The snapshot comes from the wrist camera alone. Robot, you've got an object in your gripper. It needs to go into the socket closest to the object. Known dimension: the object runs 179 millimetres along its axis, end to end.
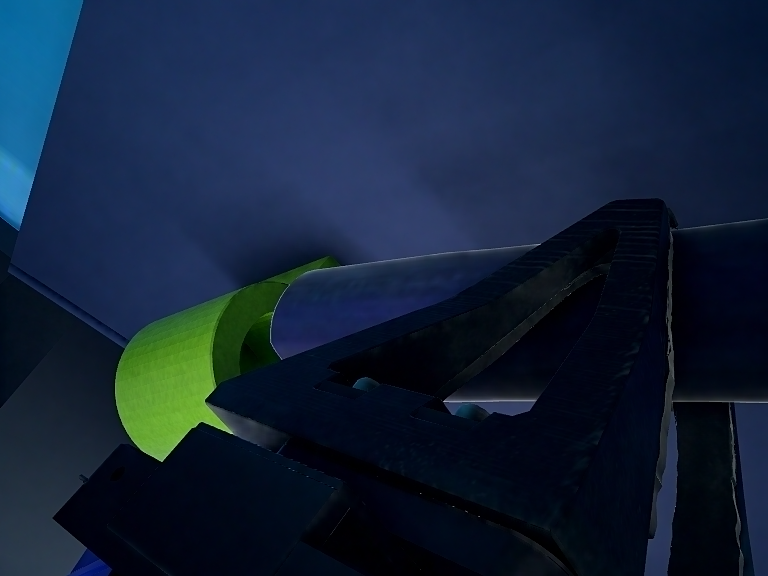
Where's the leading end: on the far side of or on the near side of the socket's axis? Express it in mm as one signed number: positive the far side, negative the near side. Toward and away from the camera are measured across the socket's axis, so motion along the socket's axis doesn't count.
-20.3
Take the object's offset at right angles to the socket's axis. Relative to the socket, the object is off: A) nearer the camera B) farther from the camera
A
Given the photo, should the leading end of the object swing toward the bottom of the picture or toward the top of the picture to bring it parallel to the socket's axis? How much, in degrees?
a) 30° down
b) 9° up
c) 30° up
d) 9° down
d
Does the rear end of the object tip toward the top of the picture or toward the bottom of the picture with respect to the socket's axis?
down
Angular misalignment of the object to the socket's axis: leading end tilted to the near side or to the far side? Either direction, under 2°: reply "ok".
ok
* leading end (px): (316, 334)
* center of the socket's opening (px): (284, 365)
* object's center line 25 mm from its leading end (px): (388, 330)
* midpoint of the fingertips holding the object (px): (669, 286)
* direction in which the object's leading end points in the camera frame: [-0.75, 0.07, 0.65]
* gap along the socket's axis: 39.8 mm
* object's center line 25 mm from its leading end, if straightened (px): (384, 314)
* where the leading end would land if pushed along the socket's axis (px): (228, 359)
